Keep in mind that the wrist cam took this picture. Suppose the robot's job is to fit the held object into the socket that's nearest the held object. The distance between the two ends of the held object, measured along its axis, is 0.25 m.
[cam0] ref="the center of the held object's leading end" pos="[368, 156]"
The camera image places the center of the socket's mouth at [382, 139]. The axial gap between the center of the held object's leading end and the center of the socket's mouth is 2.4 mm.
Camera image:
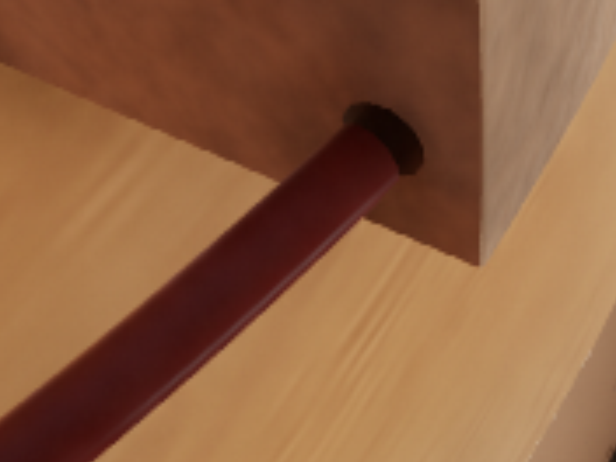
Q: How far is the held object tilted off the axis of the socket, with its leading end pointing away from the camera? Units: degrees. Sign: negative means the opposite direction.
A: -5
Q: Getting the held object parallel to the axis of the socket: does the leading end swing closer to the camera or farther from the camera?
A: farther
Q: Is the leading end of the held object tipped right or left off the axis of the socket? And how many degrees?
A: right, 8°
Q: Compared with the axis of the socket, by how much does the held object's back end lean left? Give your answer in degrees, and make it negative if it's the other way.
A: 8
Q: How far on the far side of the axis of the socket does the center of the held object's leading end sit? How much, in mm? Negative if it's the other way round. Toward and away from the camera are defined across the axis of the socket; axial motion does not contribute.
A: -0.4
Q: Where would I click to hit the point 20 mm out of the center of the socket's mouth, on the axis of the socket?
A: [239, 319]
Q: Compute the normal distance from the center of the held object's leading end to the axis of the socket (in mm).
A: 0.4 mm
